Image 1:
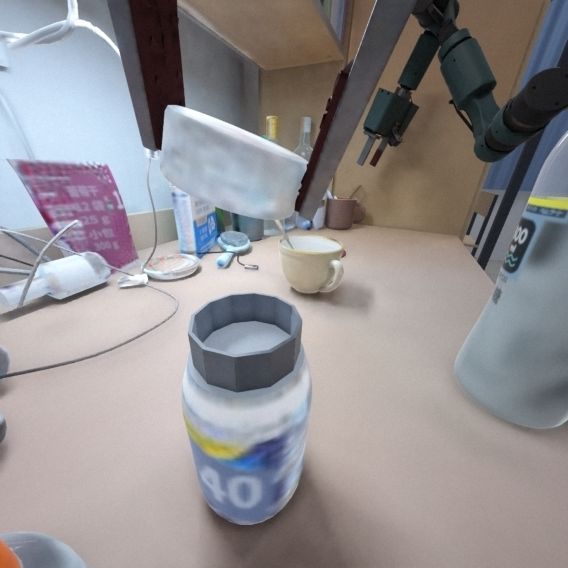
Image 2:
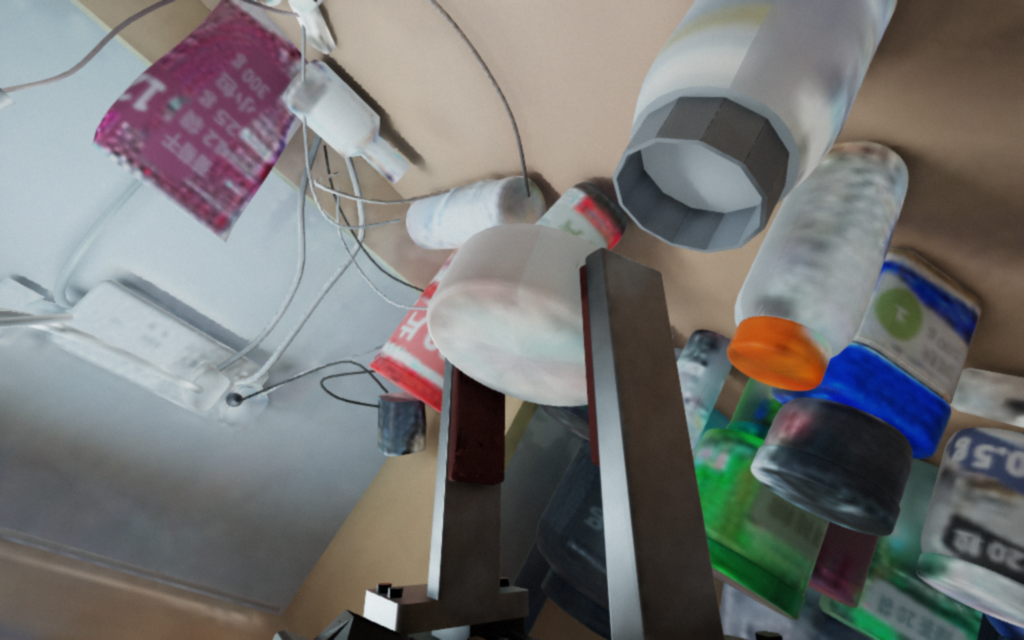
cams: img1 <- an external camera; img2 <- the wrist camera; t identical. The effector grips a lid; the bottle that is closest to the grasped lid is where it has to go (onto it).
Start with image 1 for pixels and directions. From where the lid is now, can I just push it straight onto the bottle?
No. Swing the lid's rear end 17° to the left and 11° away from the viewer, pivoting on its leading end. Shift the lid 3.1 mm to the right and 20.4 mm toward the viewer. Then push it straight on.
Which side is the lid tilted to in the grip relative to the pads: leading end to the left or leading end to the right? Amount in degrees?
1° left
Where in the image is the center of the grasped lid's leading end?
(232, 190)
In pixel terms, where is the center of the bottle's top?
(246, 317)
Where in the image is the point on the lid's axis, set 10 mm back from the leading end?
(239, 164)
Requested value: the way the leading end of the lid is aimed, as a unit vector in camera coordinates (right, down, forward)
[-0.36, 0.78, 0.51]
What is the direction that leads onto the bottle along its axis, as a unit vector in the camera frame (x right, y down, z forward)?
[-0.03, 0.90, 0.43]
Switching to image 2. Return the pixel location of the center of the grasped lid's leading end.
(542, 295)
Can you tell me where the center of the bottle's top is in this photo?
(683, 201)
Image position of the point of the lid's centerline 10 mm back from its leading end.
(532, 324)
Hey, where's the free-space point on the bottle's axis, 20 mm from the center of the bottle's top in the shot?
(654, 253)
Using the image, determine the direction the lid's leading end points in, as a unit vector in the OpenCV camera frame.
[0.30, -0.77, 0.56]
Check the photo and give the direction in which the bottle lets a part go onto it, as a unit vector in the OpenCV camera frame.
[0.52, -0.81, 0.29]
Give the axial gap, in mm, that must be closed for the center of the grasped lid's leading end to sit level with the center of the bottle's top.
47.1 mm
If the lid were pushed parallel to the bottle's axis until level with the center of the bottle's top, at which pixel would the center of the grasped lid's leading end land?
(620, 172)
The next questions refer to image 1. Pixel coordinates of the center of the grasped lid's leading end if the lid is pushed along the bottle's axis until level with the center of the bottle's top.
(238, 294)
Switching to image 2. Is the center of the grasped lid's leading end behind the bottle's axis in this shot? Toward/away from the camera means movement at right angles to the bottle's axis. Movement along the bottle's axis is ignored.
yes
